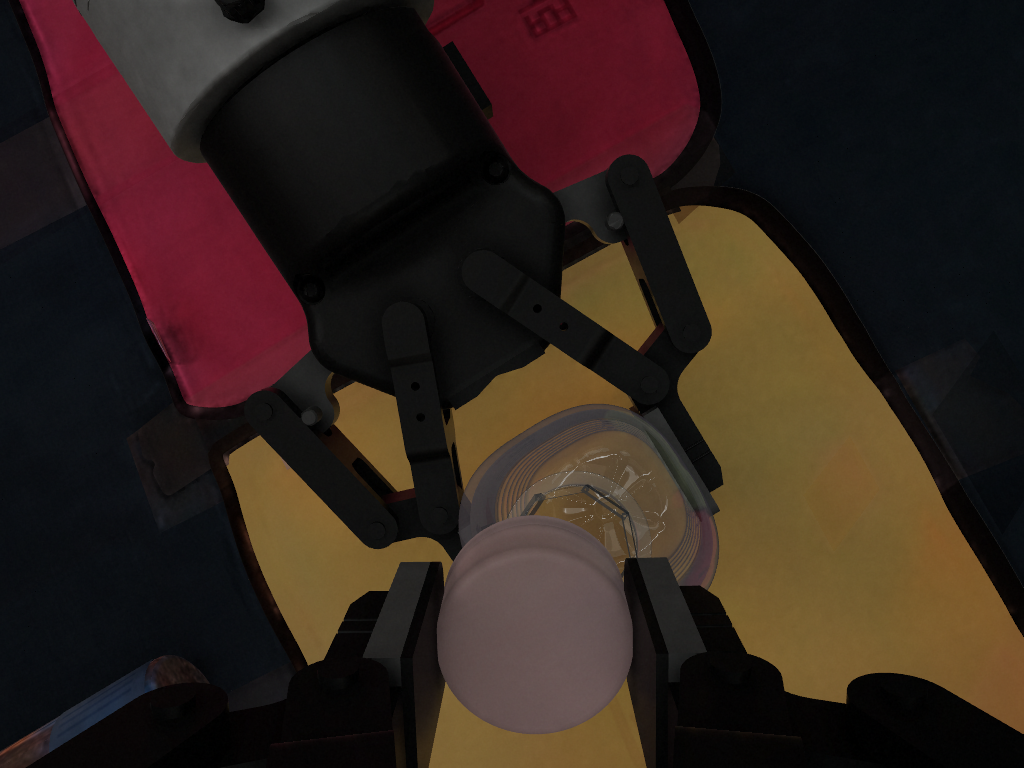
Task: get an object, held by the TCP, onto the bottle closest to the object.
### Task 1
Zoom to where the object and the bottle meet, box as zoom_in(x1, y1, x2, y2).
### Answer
zoom_in(370, 398, 740, 768)
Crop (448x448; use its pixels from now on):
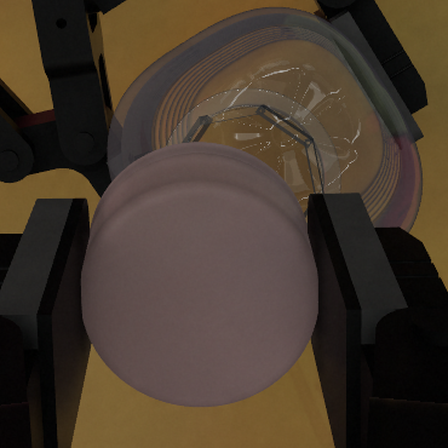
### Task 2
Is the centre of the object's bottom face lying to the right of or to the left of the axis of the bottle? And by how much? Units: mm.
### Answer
5.1 mm left
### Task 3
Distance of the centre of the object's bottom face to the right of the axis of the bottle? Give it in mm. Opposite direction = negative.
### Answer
-5.1
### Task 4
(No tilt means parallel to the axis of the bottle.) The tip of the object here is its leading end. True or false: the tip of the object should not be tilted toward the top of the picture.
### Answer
True
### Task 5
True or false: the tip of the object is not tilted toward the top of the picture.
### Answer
False
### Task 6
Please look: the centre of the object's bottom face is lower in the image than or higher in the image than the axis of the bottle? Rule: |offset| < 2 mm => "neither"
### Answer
lower
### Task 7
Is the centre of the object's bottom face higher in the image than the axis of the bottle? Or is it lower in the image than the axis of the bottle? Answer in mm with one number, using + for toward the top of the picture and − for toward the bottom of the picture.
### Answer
-7.2
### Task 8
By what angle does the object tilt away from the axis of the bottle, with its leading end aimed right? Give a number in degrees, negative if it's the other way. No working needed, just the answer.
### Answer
-7
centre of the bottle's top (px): (243, 186)
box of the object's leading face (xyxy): [89, 142, 308, 348]
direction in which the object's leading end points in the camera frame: [0.02, -0.18, 0.98]
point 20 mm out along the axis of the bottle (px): (233, 196)
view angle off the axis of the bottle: 6 degrees
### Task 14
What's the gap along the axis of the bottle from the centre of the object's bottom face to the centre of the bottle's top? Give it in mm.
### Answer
Hard to tell when looking along the axis: about 5 to 25 mm. A look from the side would help.
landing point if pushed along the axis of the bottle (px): (212, 230)
